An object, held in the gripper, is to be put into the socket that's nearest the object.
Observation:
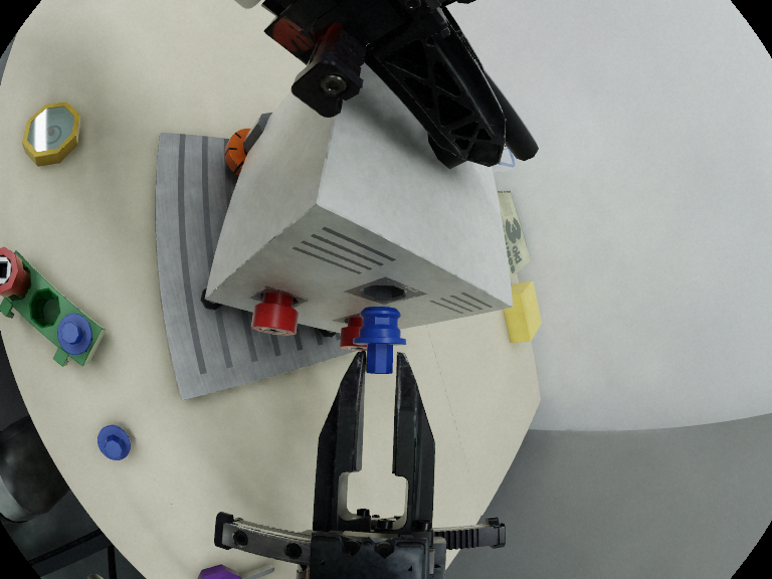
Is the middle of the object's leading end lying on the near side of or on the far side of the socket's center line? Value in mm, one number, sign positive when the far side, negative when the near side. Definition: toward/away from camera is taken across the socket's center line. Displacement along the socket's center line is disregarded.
-2
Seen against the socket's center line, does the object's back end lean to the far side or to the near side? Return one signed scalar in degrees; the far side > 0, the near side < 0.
7
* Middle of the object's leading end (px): [380, 309]
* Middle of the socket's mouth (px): [383, 292]
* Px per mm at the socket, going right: 2.2
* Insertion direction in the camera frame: [0.03, -0.94, 0.34]
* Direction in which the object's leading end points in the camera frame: [0.02, -0.98, 0.21]
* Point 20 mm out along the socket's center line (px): [381, 336]
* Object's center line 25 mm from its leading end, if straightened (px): [378, 366]
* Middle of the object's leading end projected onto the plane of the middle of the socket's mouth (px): [381, 291]
